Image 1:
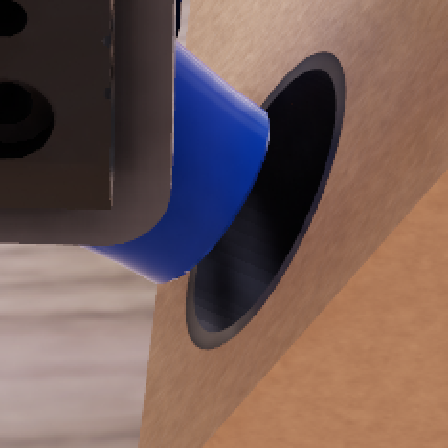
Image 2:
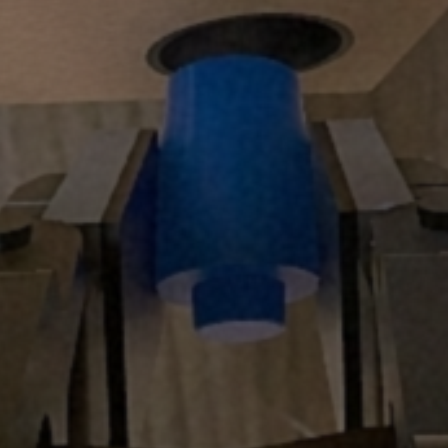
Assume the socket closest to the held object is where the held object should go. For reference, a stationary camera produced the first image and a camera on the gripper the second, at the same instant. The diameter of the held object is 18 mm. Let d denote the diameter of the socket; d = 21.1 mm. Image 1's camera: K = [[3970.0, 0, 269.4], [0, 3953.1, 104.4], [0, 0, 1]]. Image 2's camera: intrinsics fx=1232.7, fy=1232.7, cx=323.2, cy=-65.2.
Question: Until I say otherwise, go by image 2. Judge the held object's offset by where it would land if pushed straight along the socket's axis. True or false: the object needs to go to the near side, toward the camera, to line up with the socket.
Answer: True

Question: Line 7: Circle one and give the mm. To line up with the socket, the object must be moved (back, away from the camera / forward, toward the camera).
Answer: Forward, toward the camera, 3 mm

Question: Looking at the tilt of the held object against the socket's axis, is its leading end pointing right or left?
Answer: right

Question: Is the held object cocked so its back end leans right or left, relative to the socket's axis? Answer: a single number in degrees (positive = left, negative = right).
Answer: +3

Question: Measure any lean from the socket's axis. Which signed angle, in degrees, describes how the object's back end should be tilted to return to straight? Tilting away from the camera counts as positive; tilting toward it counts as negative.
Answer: +7°

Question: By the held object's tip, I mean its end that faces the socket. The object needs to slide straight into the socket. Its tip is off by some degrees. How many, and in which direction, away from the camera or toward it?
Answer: 7 degrees, away from the camera.
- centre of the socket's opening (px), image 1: (263,199)
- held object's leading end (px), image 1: (211,197)
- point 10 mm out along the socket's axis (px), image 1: (144,147)
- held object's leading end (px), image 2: (233,82)
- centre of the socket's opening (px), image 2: (250,50)
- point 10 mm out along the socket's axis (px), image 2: (258,135)
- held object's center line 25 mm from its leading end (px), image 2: (238,300)
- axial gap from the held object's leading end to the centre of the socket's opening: 3 mm
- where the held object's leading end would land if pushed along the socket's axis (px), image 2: (231,60)
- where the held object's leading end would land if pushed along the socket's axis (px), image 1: (242,211)
